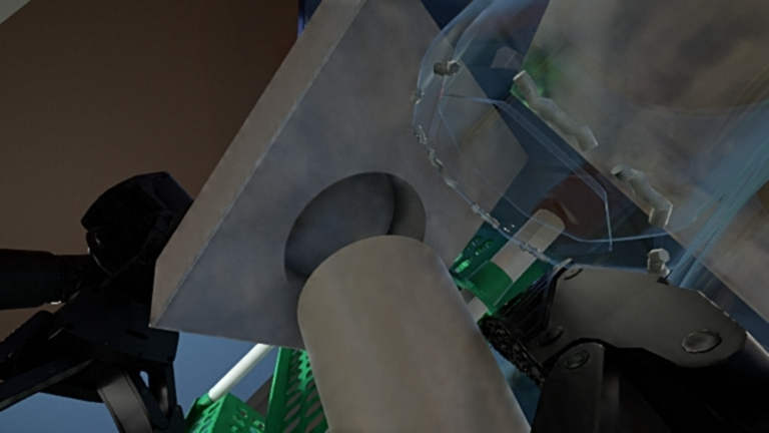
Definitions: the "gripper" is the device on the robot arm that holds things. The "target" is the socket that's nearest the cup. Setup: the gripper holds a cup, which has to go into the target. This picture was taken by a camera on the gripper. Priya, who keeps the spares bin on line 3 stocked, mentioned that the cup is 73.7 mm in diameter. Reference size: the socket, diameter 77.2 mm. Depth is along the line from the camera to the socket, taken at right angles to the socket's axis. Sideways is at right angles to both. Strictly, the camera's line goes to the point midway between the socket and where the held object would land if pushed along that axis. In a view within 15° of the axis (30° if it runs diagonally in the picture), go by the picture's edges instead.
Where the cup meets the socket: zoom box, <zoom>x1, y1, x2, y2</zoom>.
<zoom>220, 63, 590, 433</zoom>
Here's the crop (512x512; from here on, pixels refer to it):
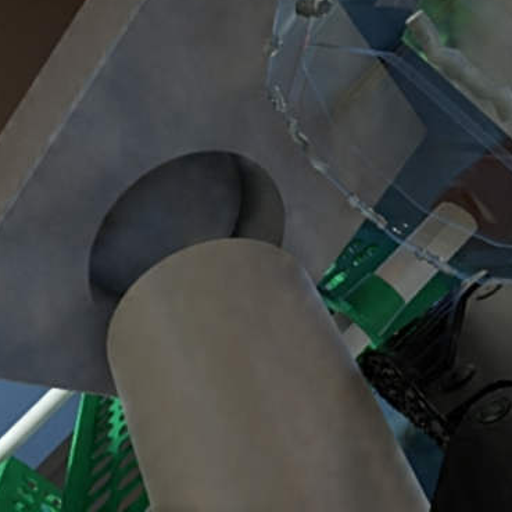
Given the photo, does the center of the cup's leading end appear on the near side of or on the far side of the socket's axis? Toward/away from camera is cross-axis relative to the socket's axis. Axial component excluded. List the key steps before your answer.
Leading end at [217, 331], socket at [197, 254]
Gap along the axis ≈ 19.3 mm
Pushed straight in, it lands at [193, 299]
Its miss has a component of 31.8 px to the far side
Scale that way ≈ 1.98 px/mm
Offset = 31.8 / 1.98 = 16.1 mm
Answer: Far side
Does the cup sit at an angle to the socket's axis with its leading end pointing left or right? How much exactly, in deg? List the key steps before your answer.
Leading end at [217, 331]
50 mm back along its center line: [273, 466]
If it were straight, that would be at [311, 452]
The difference has a component of 36.6 px left
At about 4.08 px/mm, that's 36.6 / 4.08 = 9.0 mm
Its tail end leans asin(9.0 / 50) = 10° that way, so its leading end points right
Answer: Right, 10 degrees
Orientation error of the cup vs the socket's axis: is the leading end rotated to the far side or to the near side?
Far side
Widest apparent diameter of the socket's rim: 219 px
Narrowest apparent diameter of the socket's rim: 165 px
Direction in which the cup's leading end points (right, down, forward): [-0.30, -0.43, 0.85]
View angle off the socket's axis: 41 degrees
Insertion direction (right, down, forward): [-0.50, -0.41, 0.76]
